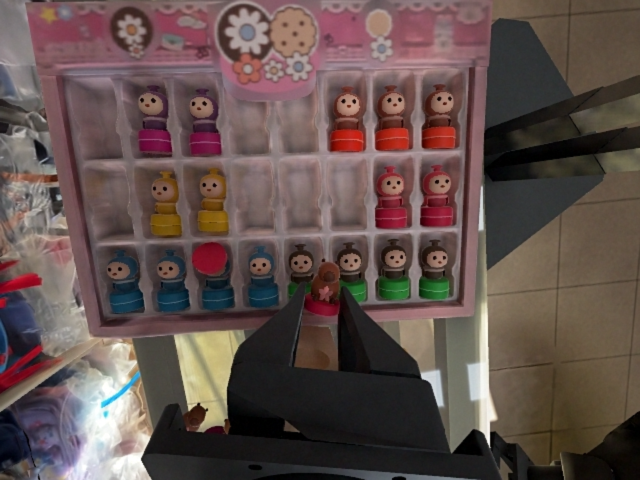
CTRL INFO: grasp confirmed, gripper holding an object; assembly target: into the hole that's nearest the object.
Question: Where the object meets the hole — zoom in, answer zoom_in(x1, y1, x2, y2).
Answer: zoom_in(240, 240, 410, 410)
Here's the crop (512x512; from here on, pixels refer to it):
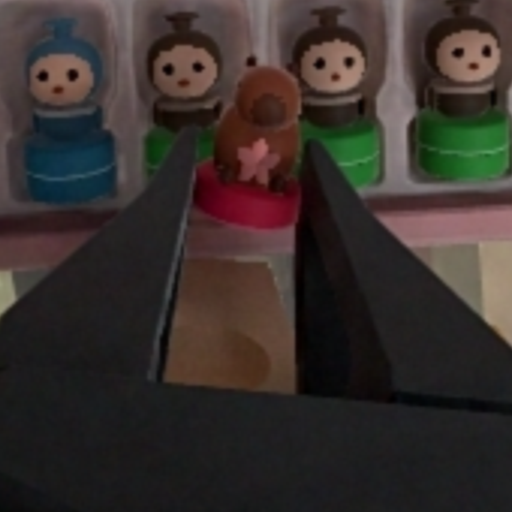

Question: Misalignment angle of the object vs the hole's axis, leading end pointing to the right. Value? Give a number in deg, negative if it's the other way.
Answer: -4

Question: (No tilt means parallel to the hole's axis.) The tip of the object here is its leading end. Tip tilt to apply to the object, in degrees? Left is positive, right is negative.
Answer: -4°

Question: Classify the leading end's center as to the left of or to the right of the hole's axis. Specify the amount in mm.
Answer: 2.9 mm right

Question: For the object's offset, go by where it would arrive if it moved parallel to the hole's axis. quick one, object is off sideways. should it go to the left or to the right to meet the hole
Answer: to the left

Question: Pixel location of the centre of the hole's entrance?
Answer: (209, 357)

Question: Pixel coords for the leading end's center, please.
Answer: (243, 205)

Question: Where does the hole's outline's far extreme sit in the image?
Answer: (214, 325)

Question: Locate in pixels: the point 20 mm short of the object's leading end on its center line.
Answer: (262, 113)

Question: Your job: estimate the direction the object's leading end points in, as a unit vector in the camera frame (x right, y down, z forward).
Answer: [-0.19, 0.97, 0.17]

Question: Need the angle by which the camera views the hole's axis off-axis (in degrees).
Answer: 59

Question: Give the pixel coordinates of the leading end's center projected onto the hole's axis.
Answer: (230, 199)

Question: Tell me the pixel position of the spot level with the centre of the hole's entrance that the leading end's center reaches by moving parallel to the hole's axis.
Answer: (222, 366)

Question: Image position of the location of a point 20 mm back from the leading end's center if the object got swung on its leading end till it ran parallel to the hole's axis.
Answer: (255, 111)
